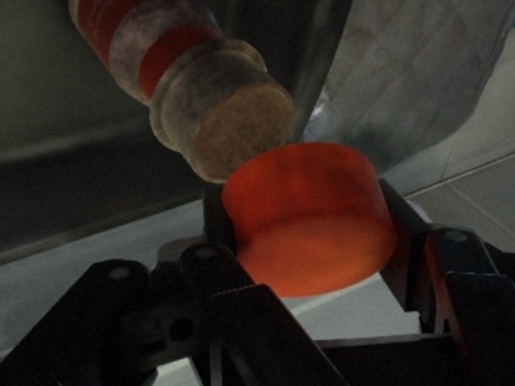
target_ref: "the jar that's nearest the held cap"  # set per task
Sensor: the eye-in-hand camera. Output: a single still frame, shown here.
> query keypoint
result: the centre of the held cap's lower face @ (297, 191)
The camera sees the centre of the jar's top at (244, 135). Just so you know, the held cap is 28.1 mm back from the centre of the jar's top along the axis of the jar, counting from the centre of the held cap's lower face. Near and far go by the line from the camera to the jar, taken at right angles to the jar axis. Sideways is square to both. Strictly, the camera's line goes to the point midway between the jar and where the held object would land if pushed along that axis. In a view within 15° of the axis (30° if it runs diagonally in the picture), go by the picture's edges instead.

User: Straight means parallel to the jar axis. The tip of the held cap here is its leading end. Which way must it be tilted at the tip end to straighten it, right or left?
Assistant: left
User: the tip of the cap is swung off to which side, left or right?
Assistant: right
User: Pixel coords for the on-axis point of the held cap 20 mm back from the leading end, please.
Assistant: (312, 253)
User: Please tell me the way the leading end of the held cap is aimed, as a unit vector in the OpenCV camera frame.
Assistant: [-0.10, -0.77, 0.63]
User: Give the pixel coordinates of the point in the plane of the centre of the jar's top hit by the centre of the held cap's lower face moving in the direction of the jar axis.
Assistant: (245, 136)
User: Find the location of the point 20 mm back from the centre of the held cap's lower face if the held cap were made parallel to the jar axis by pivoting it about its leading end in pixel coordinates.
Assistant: (342, 238)
